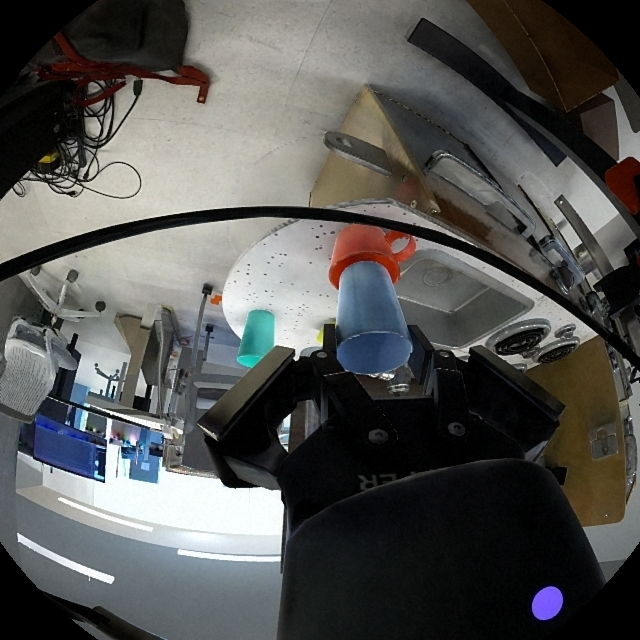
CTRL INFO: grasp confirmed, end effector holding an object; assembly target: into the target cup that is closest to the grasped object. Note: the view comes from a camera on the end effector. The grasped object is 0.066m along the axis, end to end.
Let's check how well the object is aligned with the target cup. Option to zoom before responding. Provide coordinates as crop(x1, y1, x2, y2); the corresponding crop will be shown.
crop(280, 200, 500, 420)
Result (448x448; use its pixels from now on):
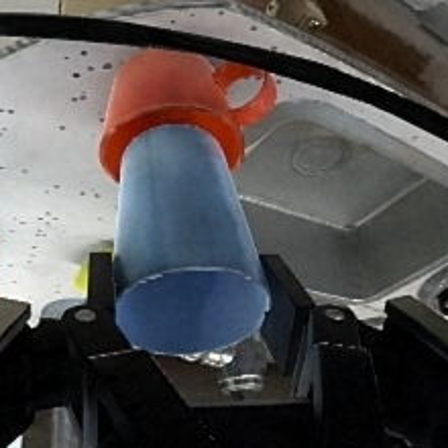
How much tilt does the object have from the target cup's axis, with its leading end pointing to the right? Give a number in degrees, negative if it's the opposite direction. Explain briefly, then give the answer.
Leading end at (172, 162)
50 mm back along its center line: (186, 274)
If it were straight, that would be at (181, 287)
The difference has a component of 5.0 px to the right
At about 3.16 px/mm, that's 5.0 / 3.16 = 1.6 mm
Its rear end leans asin(1.6 / 50) = 2° that way, so its leading end points to the left
=> -2
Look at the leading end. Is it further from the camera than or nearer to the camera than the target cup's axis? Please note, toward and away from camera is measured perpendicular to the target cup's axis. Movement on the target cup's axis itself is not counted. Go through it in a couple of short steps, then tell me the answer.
Leading end at (172, 162), target cup at (172, 155)
Gap along the axis ≈ 11.9 mm
Pushed straight in, it lands at (170, 137)
Its miss has a component of 18.0 px nearer to the camera
Scale that way ≈ 1.61 px/mm
Offset = 18.0 / 1.61 = 11.2 mm
=> nearer
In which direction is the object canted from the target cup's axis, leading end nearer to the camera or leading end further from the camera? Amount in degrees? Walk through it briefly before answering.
Leading end at (172, 162)
50 mm back along its center line: (186, 274)
If it were straight, that would be at (181, 287)
The difference has a component of 11.1 px nearer to the camera
At about 1.32 px/mm, that's 11.1 / 1.32 = 8.4 mm
Its rear end leans asin(8.4 / 50) = 10° that way, so its leading end points further from the camera
=> further, 10°
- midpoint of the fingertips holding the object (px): (184, 273)
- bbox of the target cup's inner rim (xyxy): [104, 109, 239, 193]
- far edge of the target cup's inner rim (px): (175, 193)
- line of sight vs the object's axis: 43°
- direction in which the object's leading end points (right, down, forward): [0.03, -0.78, 0.62]
